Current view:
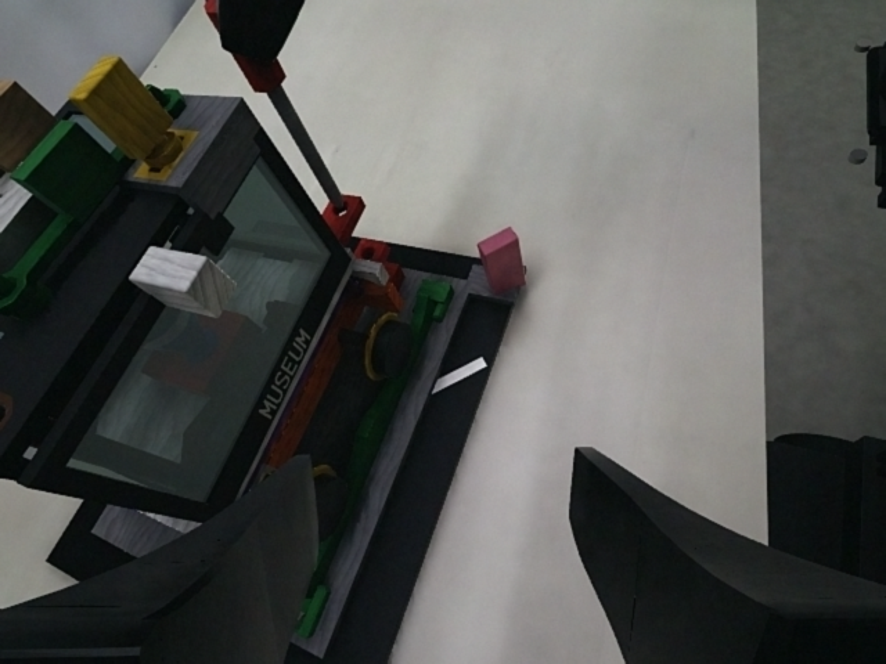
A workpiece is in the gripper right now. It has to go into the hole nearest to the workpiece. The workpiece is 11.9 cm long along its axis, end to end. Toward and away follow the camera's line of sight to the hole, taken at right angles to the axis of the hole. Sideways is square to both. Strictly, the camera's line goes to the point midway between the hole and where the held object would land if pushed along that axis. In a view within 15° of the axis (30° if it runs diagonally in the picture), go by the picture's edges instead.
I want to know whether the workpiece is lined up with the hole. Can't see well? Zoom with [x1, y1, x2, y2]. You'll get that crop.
[300, 150, 440, 290]
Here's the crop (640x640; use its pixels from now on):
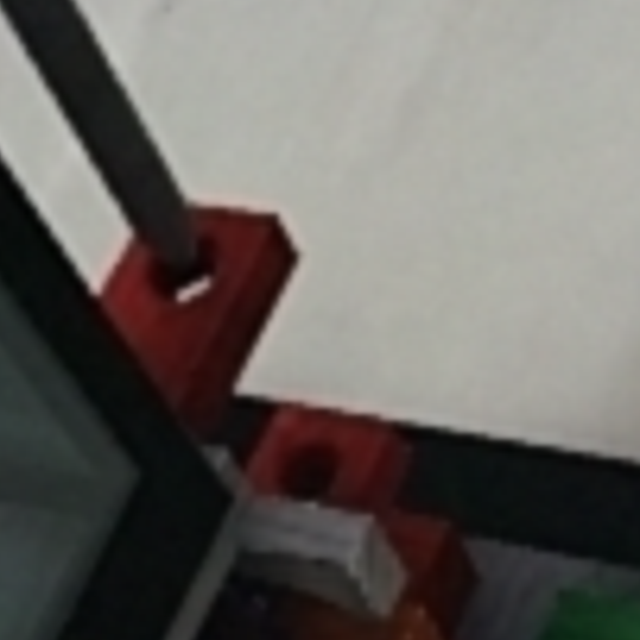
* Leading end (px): (184, 258)
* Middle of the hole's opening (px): (179, 268)
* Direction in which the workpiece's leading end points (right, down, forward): [0.22, 0.47, 0.86]
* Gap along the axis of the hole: 2.9 mm
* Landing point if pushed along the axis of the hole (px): (193, 273)
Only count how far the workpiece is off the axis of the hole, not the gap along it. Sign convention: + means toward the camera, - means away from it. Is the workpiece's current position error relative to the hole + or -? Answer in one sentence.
The error is +.
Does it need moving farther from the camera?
Yes.
